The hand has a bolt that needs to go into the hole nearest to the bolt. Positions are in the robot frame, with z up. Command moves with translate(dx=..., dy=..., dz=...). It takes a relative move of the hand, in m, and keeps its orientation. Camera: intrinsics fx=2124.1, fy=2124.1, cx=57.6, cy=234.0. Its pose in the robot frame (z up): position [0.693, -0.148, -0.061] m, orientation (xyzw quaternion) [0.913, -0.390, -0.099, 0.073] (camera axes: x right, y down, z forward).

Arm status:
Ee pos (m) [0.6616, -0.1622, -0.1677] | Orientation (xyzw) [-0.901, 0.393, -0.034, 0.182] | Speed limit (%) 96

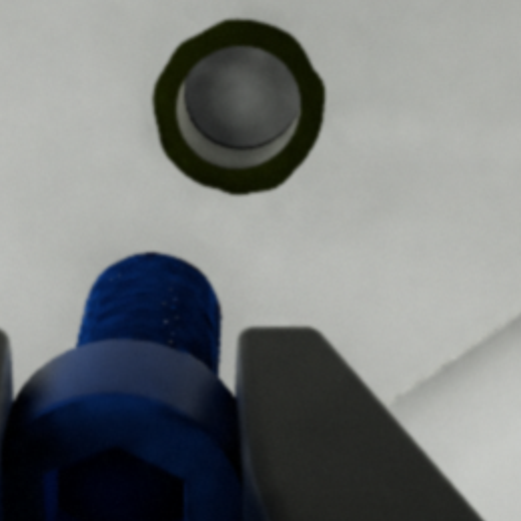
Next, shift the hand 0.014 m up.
translate(dx=0.0000, dy=0.0000, dz=0.0140)

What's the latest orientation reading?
[-0.901, 0.393, -0.034, 0.182]
